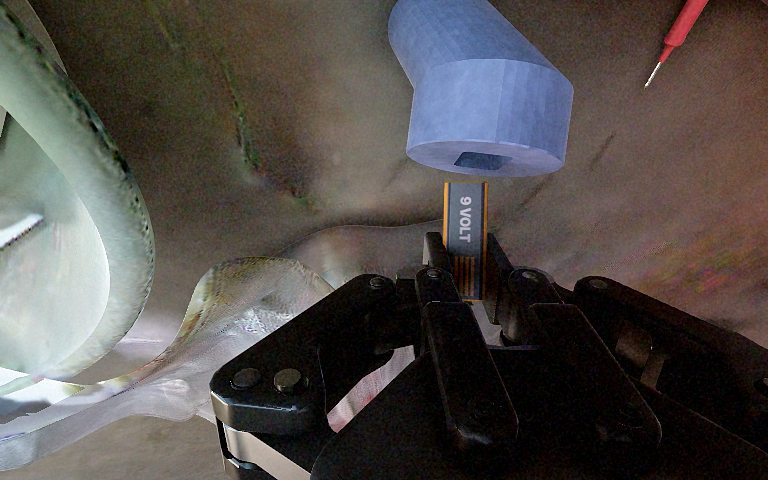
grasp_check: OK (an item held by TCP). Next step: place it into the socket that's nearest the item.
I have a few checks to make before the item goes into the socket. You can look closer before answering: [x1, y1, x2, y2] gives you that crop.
[350, 130, 570, 350]
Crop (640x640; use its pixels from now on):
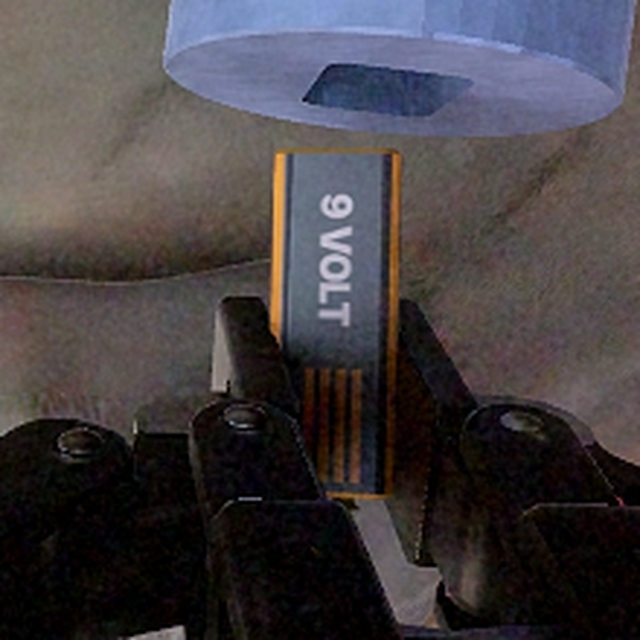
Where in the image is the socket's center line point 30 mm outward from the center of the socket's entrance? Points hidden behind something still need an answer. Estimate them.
[353, 312]
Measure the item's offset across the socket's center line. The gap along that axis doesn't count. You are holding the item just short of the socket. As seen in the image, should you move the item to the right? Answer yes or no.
Yes
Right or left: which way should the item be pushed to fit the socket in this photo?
It should be pushed to the right.
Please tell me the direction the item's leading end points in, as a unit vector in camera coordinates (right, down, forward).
[0.03, -1.00, 0.01]
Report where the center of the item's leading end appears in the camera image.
[333, 162]
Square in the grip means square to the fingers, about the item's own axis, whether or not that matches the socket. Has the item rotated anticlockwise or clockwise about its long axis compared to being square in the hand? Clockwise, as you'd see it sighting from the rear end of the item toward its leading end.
anticlockwise
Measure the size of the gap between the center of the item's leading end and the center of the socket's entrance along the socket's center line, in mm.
9 mm
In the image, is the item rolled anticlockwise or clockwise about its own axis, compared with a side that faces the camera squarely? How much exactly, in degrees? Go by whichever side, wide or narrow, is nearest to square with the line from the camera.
clockwise, 3°
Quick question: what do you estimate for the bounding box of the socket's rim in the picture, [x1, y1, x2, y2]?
[299, 60, 481, 119]
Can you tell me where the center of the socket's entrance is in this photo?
[381, 92]
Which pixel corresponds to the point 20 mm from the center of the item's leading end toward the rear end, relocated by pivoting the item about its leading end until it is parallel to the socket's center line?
[314, 304]
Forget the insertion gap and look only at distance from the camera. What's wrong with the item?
Too far from the camera.
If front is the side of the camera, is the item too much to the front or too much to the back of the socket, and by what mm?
Too much to the back, 4 mm.
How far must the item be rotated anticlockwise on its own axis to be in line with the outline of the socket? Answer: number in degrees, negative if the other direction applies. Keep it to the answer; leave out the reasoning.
-7
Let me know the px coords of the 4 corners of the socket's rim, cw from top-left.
[330, 60], [481, 79], [425, 119], [299, 103]
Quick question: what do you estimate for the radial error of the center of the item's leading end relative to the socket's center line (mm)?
7 mm
